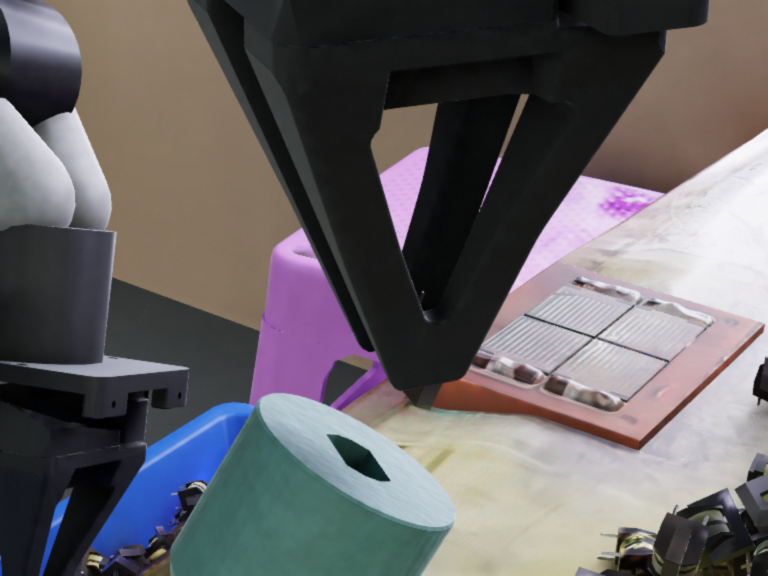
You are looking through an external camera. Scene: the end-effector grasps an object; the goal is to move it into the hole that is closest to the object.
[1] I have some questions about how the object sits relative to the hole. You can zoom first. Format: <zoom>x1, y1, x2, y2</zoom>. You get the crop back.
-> <zoom>260, 330, 470, 540</zoom>
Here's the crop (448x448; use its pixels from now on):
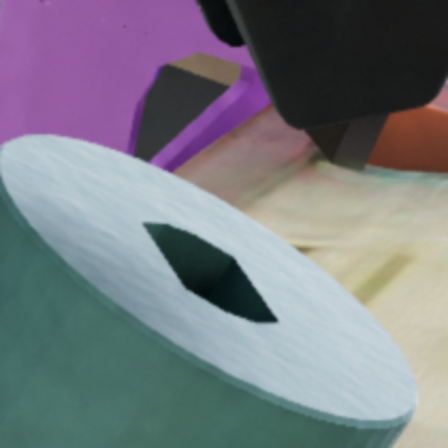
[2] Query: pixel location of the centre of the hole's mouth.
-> [210, 272]
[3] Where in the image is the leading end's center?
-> [314, 127]
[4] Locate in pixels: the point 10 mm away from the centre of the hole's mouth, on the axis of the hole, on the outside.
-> [265, 182]
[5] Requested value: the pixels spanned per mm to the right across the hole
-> 11.0
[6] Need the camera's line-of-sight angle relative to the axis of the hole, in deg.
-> 72.6 deg
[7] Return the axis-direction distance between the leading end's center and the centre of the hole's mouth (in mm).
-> 16.4 mm
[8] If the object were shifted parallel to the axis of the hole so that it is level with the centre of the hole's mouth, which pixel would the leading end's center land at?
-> [223, 274]
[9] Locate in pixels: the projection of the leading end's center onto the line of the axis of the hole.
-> [301, 124]
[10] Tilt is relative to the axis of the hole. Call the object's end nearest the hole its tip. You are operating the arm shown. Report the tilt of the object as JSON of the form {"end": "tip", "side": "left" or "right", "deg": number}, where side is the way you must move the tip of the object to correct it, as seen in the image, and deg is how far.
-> {"end": "tip", "side": "left", "deg": 7.0}
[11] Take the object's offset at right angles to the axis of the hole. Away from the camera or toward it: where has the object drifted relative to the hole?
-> Away from it
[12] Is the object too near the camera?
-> No
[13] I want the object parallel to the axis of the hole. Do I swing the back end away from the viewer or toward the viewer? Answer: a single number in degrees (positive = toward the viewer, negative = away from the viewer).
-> -4.4
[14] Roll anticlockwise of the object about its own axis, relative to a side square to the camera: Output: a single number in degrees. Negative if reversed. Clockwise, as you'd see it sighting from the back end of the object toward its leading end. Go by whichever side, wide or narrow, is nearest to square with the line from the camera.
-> 32.8
